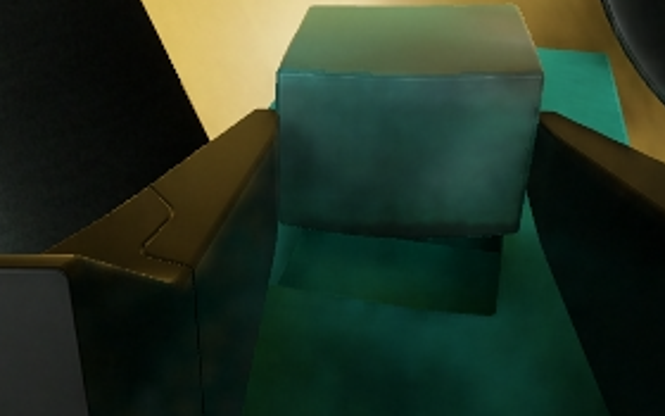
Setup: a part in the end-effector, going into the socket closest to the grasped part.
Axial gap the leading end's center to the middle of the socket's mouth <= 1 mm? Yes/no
no

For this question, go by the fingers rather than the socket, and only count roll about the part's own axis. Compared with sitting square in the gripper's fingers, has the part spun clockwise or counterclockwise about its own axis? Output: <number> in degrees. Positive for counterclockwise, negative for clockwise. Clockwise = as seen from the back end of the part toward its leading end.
-6

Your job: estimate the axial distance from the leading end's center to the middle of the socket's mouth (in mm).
14.5

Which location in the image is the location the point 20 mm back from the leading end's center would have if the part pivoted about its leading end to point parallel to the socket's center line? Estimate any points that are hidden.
[401, 86]

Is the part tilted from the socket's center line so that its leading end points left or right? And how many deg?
1 deg left

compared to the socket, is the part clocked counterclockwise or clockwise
counterclockwise

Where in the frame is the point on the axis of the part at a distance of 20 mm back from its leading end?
[403, 86]

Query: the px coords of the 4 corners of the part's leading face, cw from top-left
[306, 134], [497, 143], [521, 250], [279, 234]

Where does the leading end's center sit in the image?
[399, 184]

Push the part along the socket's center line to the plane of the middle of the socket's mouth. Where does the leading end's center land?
[398, 248]

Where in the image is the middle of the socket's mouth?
[383, 231]

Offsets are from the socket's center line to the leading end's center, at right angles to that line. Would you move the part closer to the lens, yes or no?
No

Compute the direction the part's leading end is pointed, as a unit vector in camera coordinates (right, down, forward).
[0.01, 0.92, 0.39]
